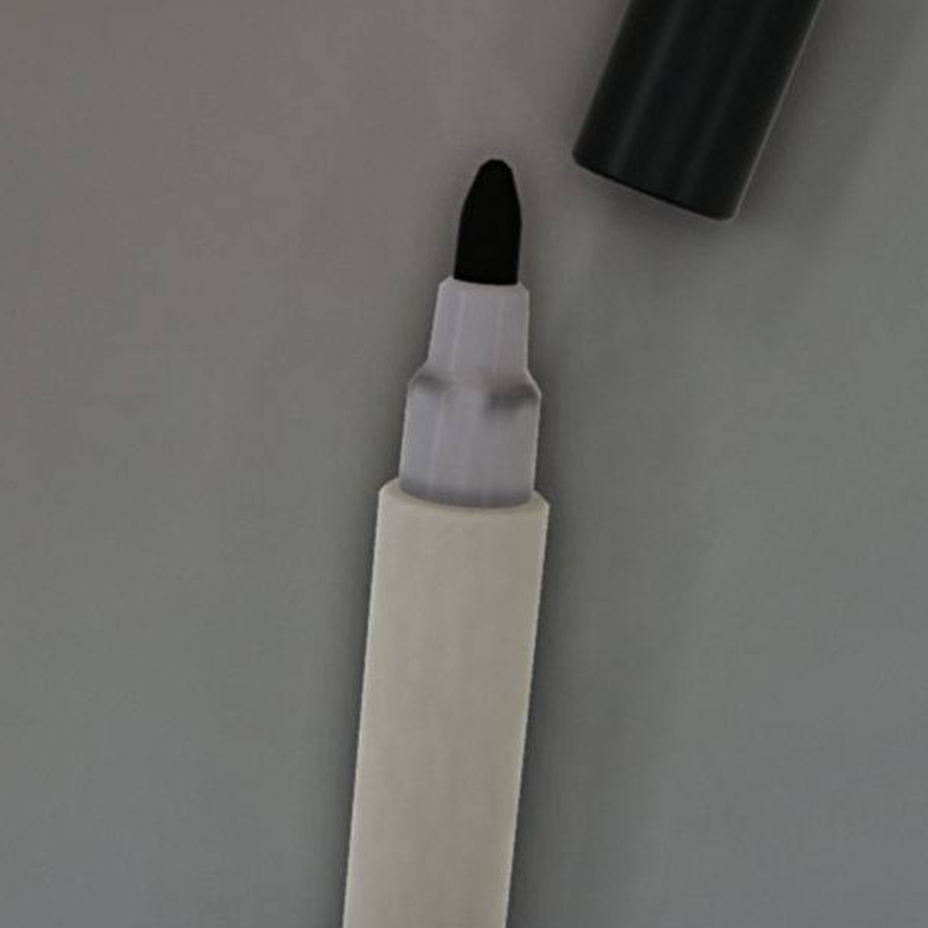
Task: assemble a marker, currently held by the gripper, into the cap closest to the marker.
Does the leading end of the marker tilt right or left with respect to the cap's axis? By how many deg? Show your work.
Leading end at (496,159)
30 mm back along its center line: (451,641)
If it were straight, that would be at (333,616)
The difference has a component of 119.2 px right
At about 15.38 px/mm, that's 119.2 / 15.38 = 7.8 mm
Its tail end leans asin(7.8 / 30) = 15° that way, so its leading end points left
Answer: left, 15°
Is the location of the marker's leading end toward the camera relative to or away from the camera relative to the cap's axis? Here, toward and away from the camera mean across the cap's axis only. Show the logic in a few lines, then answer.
Leading end at (496,159), cap at (650,191)
Gap along the axis ≈ 1.3 mm
Pushed straight in, it lands at (504,137)
Its miss has a component of 2.2 px toward the camera
Scale that way ≈ 0.68 px/mm
Offset = 2.2 / 0.68 = 3.2 mm
Answer: toward
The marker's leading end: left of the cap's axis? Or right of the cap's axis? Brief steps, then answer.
Leading end at (496,159), cap at (650,191)
Gap along the axis ≈ 1.3 mm
Pushed straight in, it lands at (504,137)
Its miss has a component of 155.6 px left
Scale that way ≈ 16.72 px/mm
Offset = 155.6 / 16.72 = 9.3 mm
Answer: left
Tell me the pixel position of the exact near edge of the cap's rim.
(651,195)
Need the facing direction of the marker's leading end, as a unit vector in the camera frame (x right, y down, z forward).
[0.09, -0.92, -0.38]
